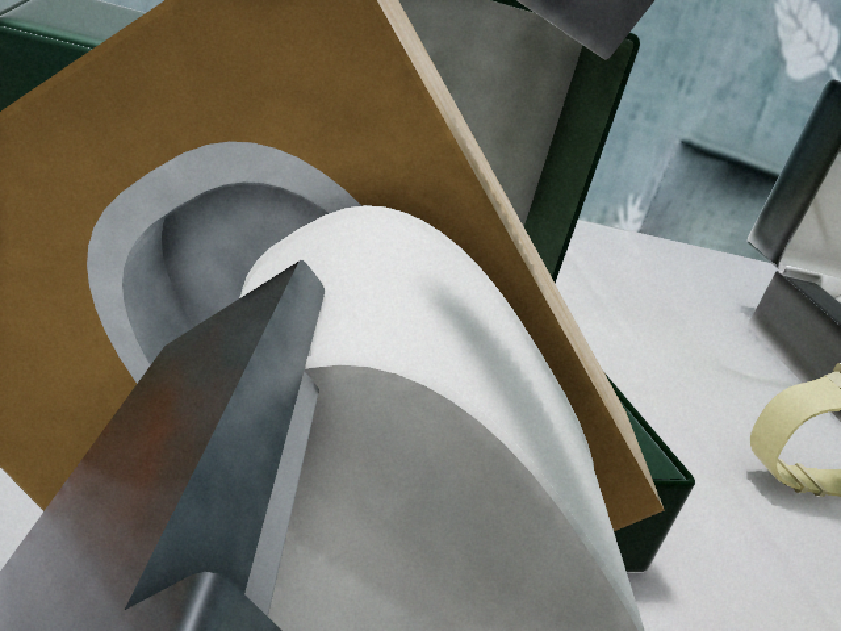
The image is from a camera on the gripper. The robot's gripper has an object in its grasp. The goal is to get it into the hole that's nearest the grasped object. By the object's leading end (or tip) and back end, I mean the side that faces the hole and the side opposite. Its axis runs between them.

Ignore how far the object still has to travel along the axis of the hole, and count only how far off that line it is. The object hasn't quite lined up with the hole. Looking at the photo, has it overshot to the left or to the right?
It has overshot to the right.
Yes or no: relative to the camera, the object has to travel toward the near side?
No
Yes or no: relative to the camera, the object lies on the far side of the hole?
No
